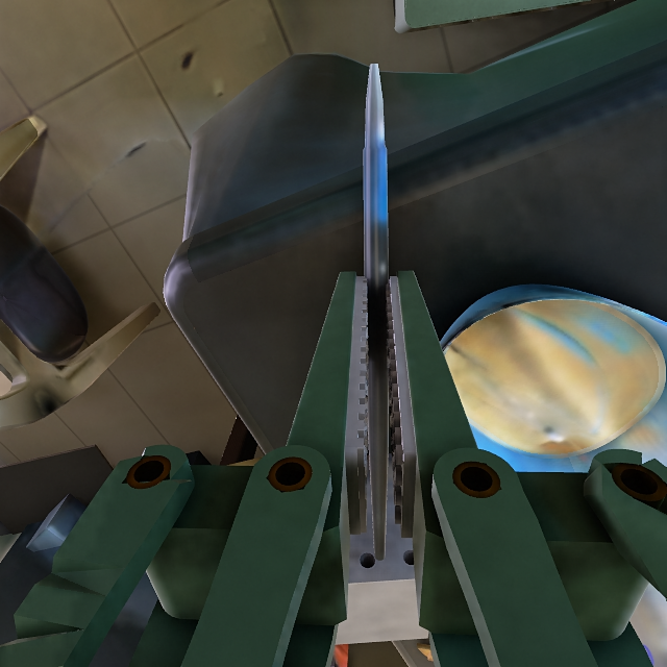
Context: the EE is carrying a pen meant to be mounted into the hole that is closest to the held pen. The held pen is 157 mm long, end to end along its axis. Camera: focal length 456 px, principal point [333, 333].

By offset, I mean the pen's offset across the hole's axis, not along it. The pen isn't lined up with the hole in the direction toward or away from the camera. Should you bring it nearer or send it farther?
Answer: Farther
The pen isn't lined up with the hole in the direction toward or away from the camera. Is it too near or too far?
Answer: Too near
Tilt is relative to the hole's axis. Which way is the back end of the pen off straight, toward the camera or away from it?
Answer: Away from the camera, by 10.8°.
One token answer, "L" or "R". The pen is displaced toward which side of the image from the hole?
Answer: R
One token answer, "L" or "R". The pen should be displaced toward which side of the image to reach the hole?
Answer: L
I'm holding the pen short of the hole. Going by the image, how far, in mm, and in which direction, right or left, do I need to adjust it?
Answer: 4.5 mm, left
